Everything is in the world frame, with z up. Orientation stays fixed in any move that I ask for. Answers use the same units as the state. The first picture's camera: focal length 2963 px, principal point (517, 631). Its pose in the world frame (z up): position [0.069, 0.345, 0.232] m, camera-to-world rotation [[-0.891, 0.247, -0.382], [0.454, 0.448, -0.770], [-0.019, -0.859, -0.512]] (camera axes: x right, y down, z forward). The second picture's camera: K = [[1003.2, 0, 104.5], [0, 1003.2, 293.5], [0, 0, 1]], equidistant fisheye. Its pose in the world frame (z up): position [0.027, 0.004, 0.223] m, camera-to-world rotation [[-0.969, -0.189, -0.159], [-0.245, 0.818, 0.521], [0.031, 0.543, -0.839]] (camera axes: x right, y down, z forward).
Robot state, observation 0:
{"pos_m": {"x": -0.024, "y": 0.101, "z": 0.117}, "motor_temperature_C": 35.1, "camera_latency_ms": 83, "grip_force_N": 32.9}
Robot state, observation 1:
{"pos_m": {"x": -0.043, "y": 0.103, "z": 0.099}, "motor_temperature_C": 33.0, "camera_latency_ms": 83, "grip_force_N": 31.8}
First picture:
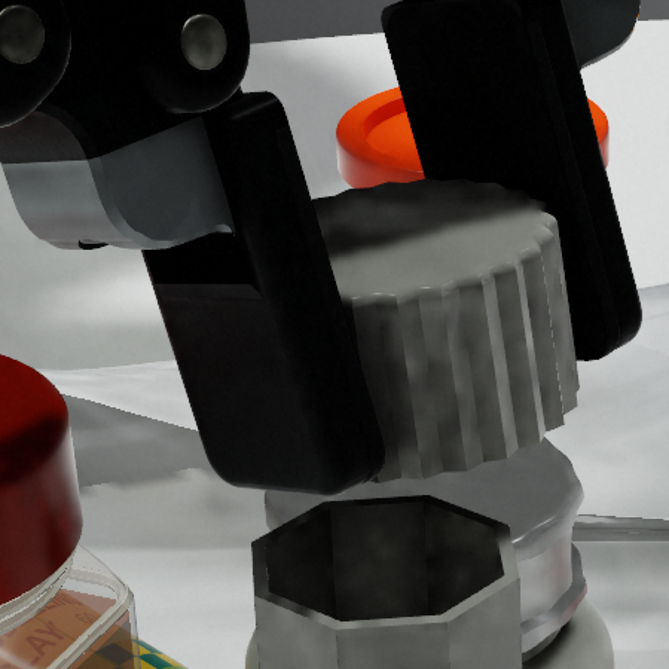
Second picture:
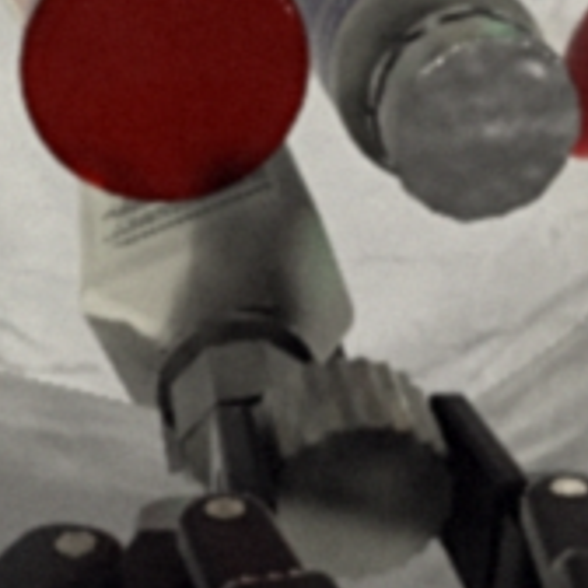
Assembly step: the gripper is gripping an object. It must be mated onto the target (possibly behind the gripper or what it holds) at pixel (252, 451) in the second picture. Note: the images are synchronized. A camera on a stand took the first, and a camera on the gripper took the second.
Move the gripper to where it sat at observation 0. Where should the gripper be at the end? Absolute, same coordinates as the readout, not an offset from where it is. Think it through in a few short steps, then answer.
Now at {"x": -0.043, "y": 0.103, "z": 0.099}
Move by {"x": 0.019, "y": -0.002, "z": 0.018}
x: -0.043 + 0.019 = -0.024
y: 0.103 - 0.002 = 0.101
z: 0.099 + 0.018 = 0.117
Answer: {"x": -0.024, "y": 0.101, "z": 0.117}
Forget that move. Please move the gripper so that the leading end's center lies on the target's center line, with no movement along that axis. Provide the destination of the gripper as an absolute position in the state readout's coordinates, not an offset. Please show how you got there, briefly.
Now at {"x": -0.043, "y": 0.103, "z": 0.099}
Move by {"x": 0.010, "y": 0.013, "z": 0.000}
x: -0.043 + 0.010 = -0.033
y: 0.103 + 0.013 = 0.116
z: 0.099 + 0.000 = 0.099
Answer: {"x": -0.033, "y": 0.116, "z": 0.099}
